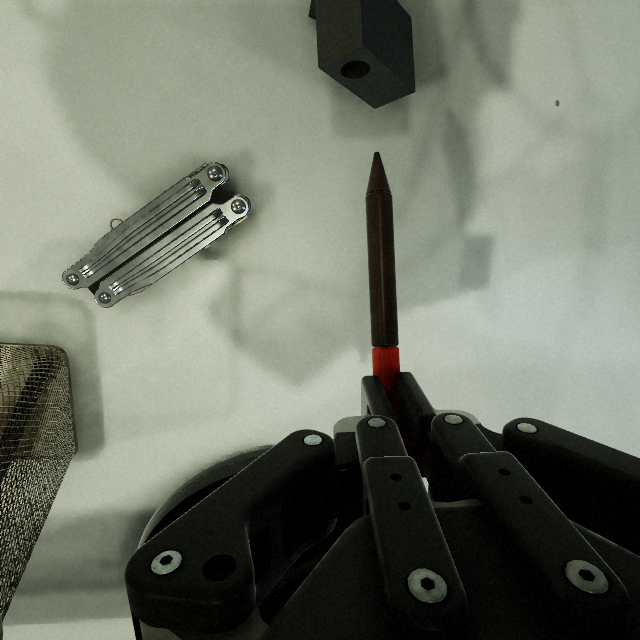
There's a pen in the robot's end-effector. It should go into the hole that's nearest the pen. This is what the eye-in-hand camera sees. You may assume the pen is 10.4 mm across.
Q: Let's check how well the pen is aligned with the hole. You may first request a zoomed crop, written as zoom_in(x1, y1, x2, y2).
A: zoom_in(220, 30, 500, 310)
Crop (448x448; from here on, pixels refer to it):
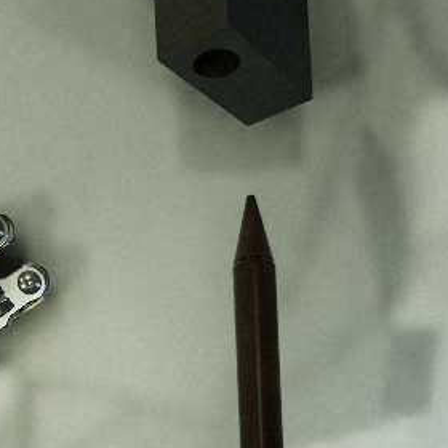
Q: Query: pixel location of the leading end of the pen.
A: [250, 196]
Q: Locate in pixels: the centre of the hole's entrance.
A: [216, 64]
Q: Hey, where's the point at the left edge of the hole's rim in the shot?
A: [192, 66]
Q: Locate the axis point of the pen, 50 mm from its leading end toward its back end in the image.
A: [259, 403]
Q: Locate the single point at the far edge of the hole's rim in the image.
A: [217, 77]
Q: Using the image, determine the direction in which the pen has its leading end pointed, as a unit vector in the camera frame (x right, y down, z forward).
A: [-0.04, -1.00, 0.02]
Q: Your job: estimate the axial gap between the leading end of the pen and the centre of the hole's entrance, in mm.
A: 33.9 mm
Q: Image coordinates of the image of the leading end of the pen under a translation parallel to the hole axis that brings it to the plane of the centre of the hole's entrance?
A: [243, 58]
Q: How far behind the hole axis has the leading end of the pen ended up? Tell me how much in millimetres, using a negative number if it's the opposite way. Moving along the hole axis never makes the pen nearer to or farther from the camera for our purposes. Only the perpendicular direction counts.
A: -0.7
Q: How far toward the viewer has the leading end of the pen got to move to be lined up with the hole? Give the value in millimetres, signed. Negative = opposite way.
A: -0.7
